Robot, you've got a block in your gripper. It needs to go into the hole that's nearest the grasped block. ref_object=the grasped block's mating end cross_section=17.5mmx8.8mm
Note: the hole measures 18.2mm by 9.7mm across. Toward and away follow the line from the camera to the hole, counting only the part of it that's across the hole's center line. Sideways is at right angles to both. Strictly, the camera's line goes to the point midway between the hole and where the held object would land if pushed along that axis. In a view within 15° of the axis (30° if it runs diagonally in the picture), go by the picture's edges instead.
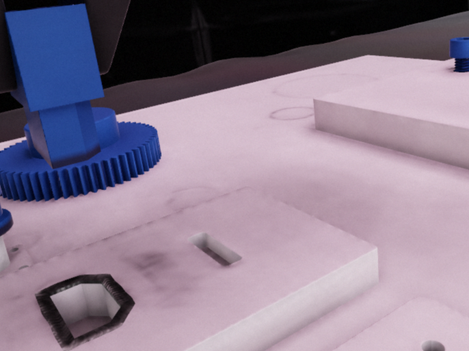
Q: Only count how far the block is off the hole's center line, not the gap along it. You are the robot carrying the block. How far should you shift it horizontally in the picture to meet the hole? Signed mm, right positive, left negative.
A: -3.4 mm

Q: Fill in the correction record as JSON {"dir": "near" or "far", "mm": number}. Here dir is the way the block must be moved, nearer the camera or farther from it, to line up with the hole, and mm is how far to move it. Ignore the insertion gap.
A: {"dir": "near", "mm": 4.5}
